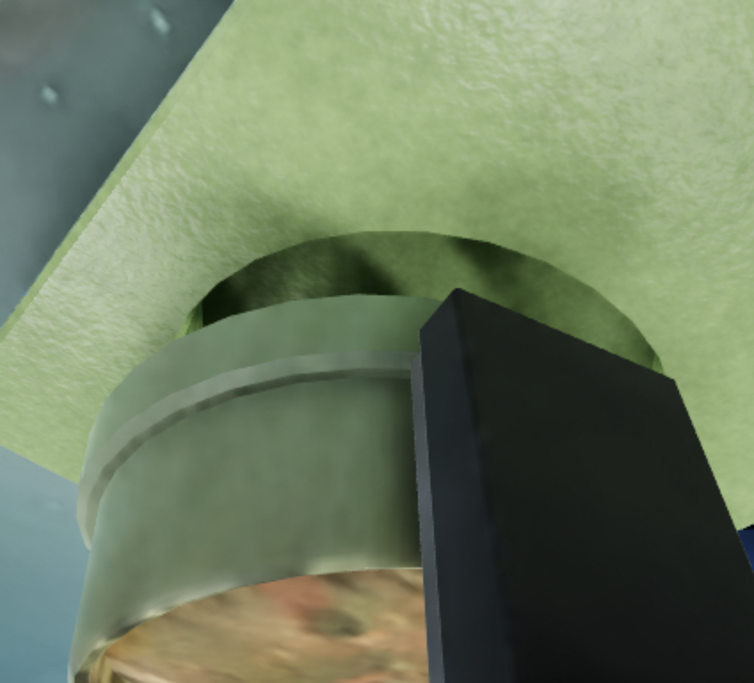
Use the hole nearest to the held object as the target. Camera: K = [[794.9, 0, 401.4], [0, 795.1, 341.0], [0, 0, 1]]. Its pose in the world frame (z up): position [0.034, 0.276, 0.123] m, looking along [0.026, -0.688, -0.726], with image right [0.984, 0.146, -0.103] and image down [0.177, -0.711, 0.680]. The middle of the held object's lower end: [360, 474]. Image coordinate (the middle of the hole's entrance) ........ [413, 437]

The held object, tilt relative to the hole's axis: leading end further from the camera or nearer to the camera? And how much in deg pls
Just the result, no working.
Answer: Nearer, 3 deg
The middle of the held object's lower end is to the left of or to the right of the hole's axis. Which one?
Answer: Left
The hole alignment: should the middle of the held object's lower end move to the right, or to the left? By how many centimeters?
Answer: Right, 0.68 cm
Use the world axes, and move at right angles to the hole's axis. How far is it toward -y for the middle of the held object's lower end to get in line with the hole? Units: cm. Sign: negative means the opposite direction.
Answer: -0.15
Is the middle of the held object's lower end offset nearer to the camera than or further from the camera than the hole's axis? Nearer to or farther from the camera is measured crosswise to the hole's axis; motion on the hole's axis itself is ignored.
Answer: Further
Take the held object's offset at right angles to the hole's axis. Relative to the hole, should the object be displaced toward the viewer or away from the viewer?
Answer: Toward the viewer
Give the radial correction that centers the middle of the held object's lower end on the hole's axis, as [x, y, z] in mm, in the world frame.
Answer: [6.8, 1.5, 0.0]
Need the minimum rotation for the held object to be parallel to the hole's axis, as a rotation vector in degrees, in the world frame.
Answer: [-3, -10, 0]
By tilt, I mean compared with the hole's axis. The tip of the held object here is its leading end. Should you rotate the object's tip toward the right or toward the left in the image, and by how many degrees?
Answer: Toward the right, 10°
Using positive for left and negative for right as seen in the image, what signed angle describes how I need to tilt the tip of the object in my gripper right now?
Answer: -10°
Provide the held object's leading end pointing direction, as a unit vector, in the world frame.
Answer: [-0.18, 0.05, -0.98]
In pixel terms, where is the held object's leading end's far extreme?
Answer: [346, 590]
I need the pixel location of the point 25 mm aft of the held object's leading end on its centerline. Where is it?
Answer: [368, 646]
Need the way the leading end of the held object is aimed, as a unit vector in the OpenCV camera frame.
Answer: [-0.07, -0.73, 0.68]
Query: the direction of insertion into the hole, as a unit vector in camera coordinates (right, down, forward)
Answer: [0.10, -0.68, 0.73]
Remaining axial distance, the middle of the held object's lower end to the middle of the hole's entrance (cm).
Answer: 0.72 cm
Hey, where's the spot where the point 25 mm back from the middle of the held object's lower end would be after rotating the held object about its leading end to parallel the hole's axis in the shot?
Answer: [331, 639]
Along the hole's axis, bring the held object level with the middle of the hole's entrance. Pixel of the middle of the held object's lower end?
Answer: [367, 435]
